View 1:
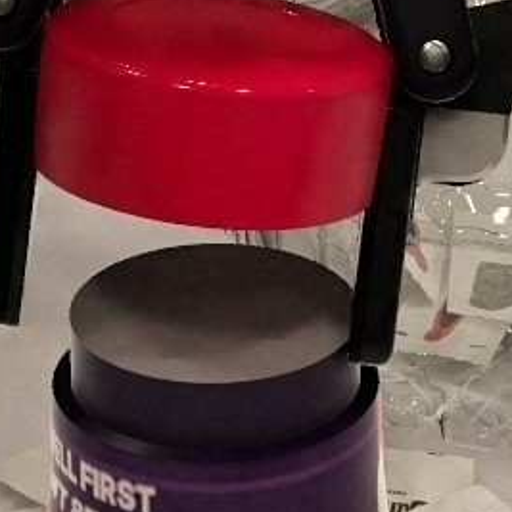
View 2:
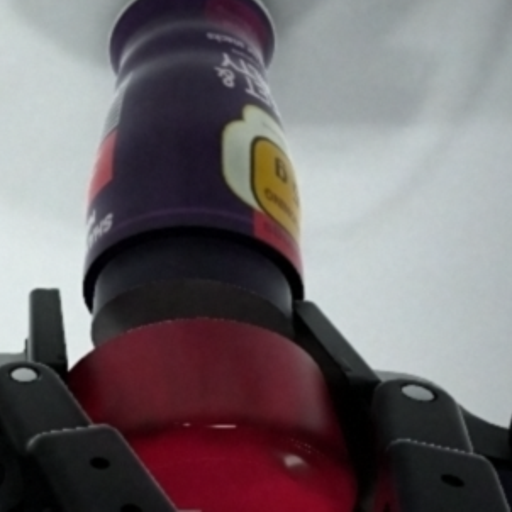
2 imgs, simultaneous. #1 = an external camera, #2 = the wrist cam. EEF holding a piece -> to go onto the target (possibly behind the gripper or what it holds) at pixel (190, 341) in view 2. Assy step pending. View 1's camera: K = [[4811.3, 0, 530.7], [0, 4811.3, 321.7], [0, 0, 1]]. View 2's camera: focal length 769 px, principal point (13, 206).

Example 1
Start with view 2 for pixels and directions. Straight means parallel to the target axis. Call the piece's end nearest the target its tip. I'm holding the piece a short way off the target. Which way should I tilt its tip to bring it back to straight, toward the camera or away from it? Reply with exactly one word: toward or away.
toward
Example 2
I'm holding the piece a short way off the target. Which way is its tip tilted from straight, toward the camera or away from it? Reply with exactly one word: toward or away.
away
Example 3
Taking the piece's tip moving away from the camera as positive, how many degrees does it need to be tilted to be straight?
-8°
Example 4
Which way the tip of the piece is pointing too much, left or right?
It points too much to the left.
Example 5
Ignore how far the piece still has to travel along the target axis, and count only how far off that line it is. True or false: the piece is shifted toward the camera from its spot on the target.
True
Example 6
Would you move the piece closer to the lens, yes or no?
No
